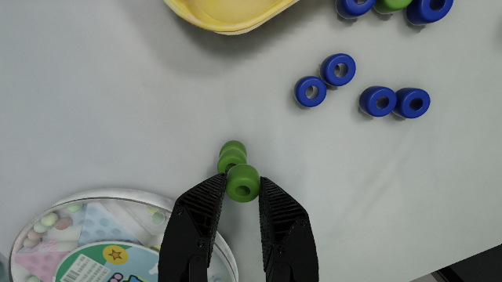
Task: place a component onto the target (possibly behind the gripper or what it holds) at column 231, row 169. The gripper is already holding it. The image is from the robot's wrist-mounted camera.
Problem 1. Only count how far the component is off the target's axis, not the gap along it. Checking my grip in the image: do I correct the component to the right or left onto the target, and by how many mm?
Left, 10.7 mm
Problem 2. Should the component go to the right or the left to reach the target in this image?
The left
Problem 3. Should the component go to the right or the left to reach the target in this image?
The left
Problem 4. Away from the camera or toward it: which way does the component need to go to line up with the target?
away
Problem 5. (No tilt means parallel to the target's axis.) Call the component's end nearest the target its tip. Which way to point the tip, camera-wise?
Away from the camera.
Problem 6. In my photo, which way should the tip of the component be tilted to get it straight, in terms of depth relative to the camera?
Away from the camera
